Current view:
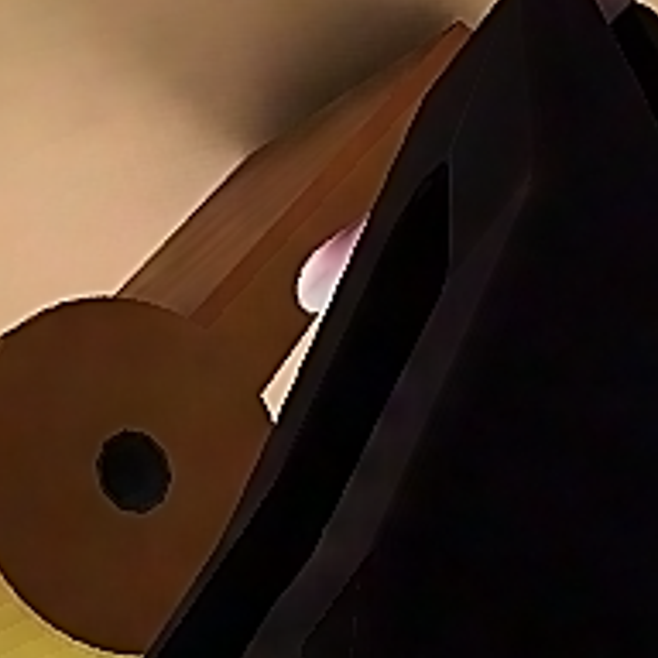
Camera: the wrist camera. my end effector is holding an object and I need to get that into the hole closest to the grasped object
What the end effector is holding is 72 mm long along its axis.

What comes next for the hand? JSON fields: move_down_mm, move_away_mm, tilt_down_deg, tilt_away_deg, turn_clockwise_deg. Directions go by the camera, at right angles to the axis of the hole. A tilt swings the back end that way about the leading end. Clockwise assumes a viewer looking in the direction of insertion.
{"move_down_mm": 4.8, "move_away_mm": -7.2, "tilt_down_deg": 10, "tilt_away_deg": 3, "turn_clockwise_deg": 0}

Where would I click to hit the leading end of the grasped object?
(310, 301)

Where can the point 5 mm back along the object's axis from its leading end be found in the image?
(341, 268)

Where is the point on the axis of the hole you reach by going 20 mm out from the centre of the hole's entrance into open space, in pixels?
(288, 391)

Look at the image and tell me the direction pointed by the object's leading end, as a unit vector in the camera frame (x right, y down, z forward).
[-0.54, 0.53, 0.65]

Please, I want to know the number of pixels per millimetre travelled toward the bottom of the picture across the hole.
13.8

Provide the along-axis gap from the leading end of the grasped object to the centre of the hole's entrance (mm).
18 mm

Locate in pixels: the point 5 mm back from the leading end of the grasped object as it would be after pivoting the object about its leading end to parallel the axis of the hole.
(351, 278)
